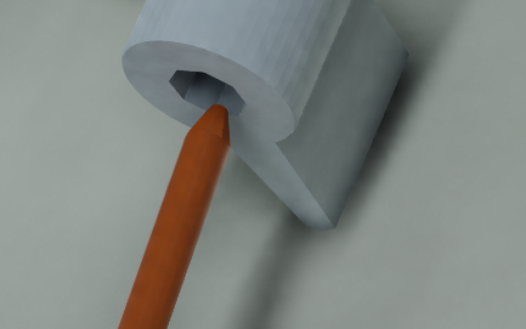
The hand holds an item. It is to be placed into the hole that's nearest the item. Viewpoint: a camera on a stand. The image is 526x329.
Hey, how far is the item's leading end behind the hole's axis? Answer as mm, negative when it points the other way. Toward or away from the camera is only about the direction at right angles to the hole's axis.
2.6

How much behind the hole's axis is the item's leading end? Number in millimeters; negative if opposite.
2.6

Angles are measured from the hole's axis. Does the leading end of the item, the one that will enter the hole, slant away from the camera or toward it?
away

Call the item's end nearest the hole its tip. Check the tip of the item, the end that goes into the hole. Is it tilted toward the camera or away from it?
Away from it

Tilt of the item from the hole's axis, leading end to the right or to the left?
left

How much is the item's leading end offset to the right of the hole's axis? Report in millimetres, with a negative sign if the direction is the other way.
2.5

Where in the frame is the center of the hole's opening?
(207, 93)

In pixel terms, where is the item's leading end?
(219, 109)

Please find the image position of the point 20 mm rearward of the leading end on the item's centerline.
(178, 223)

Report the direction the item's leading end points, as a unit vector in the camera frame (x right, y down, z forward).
[0.30, -0.82, 0.48]

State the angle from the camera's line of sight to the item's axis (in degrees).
60

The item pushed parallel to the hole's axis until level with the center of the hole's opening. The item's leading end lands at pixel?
(220, 106)

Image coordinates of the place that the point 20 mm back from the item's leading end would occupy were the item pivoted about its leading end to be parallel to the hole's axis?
(168, 224)

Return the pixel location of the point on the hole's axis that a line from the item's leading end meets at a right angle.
(206, 95)

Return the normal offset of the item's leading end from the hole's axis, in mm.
3.6
